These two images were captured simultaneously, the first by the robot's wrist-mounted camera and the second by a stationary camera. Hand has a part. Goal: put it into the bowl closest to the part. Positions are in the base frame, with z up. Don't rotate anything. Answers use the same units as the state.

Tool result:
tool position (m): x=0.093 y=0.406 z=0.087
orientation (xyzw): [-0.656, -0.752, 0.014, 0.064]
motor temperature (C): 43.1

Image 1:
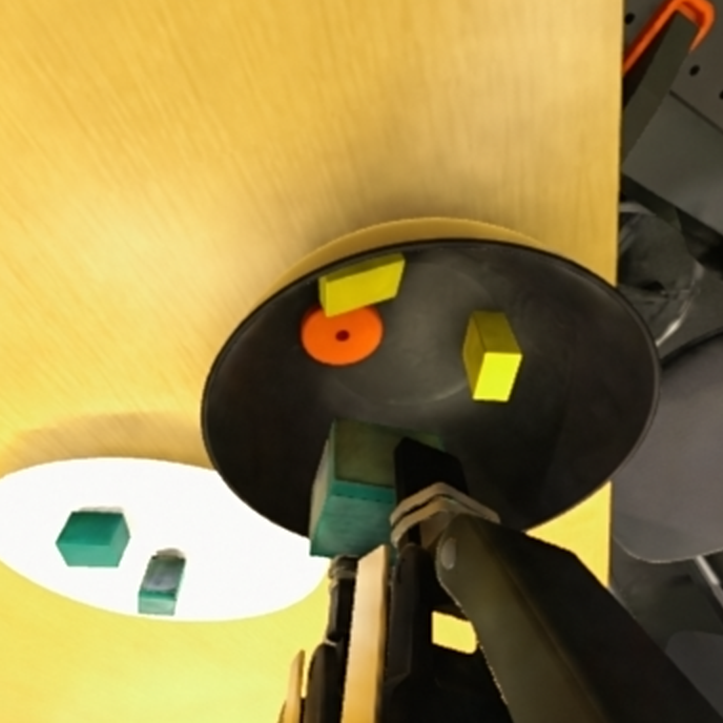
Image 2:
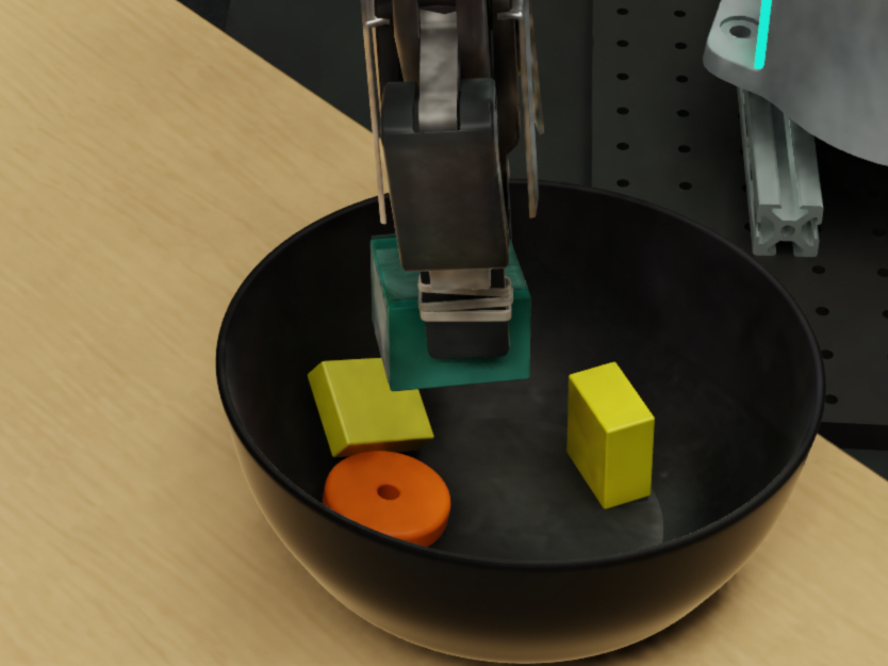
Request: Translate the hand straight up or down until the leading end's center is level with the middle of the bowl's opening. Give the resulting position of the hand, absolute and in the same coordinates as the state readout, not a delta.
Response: x=0.093 y=0.406 z=0.078
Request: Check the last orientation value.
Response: [-0.656, -0.752, 0.014, 0.064]
